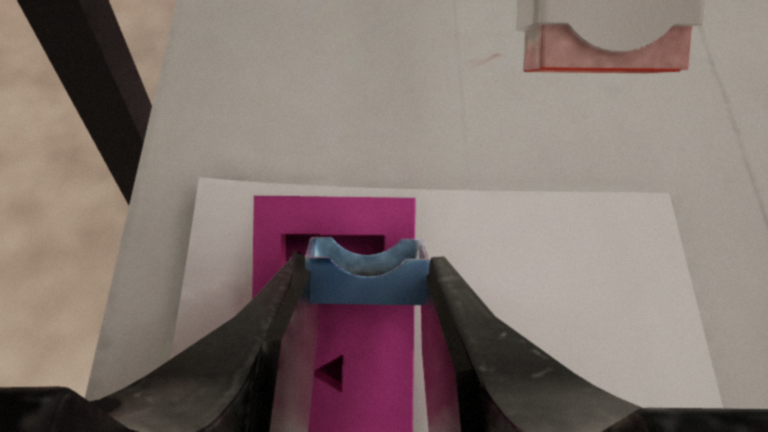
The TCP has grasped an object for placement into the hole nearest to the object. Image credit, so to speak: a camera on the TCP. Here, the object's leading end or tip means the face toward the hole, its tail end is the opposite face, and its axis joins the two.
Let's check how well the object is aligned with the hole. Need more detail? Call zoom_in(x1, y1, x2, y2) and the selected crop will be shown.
zoom_in(160, 70, 490, 400)
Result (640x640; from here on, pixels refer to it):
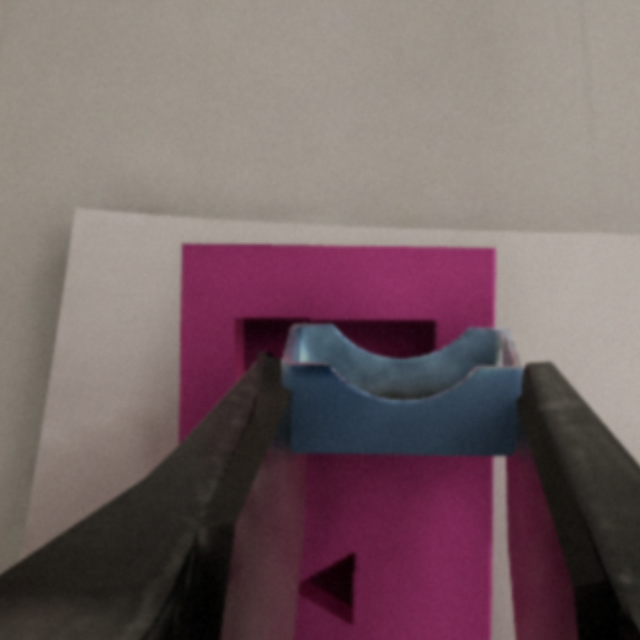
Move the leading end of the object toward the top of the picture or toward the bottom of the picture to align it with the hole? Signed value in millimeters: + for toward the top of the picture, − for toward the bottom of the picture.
0
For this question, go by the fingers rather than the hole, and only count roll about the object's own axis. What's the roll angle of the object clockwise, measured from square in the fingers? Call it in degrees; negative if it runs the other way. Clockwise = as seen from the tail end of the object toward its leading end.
1
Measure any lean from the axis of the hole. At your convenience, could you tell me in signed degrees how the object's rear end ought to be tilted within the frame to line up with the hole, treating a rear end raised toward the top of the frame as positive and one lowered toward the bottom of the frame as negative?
+14°
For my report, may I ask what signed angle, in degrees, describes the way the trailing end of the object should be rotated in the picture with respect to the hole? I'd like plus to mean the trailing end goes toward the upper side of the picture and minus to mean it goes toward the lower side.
+14°
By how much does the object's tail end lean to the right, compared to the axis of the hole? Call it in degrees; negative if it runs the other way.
1
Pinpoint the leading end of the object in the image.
(399, 366)
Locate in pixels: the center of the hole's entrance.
(335, 361)
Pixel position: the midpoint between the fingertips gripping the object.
(400, 352)
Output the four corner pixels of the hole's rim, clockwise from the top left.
(234, 318), (437, 320), (436, 405), (233, 403)
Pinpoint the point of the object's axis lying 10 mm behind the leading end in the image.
(401, 394)
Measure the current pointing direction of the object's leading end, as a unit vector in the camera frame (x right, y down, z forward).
[-0.04, -0.22, 0.97]
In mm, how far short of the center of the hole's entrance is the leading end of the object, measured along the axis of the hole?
Hard to tell from nearly end-on: probably 11 to 28 mm. A look from the side would settle it.
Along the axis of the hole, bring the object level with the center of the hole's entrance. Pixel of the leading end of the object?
(399, 359)
